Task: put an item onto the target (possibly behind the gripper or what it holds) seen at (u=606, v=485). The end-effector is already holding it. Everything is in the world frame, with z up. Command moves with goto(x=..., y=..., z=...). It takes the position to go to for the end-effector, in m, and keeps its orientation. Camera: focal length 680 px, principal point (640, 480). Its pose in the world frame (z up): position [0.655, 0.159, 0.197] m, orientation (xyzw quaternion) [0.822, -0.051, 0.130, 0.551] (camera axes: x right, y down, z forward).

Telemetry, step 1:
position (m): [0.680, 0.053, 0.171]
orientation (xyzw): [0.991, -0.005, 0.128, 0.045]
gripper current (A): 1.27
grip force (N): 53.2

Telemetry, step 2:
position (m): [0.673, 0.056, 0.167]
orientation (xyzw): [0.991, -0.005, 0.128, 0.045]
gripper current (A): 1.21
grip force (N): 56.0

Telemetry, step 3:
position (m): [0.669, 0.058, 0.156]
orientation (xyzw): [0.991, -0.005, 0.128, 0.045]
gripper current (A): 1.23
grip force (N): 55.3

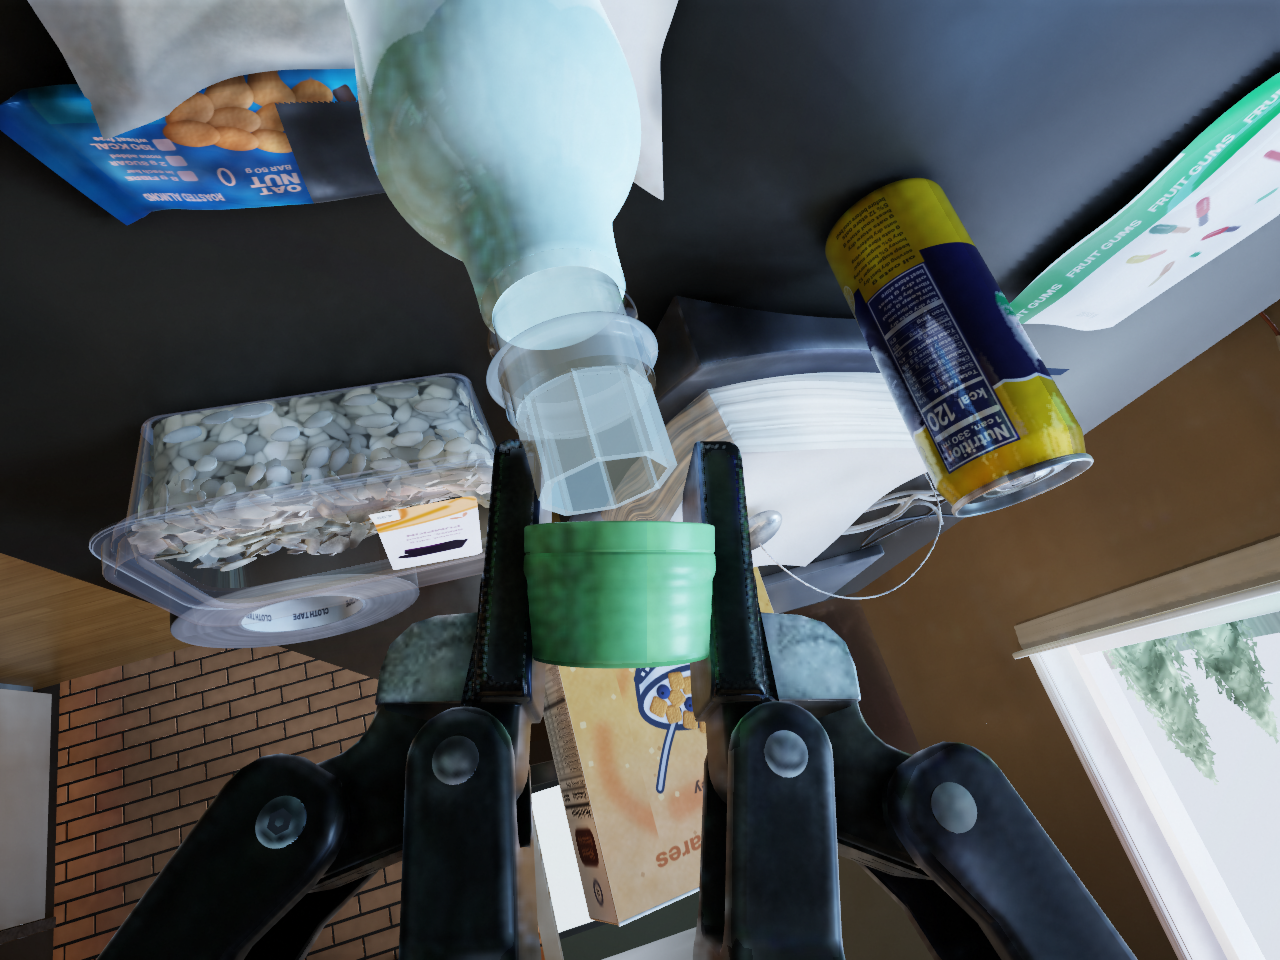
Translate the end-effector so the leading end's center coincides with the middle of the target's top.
goto(x=0.669, y=0.057, z=0.149)

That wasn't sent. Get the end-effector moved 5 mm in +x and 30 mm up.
goto(x=0.674, y=0.058, z=0.186)

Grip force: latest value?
55.3 N
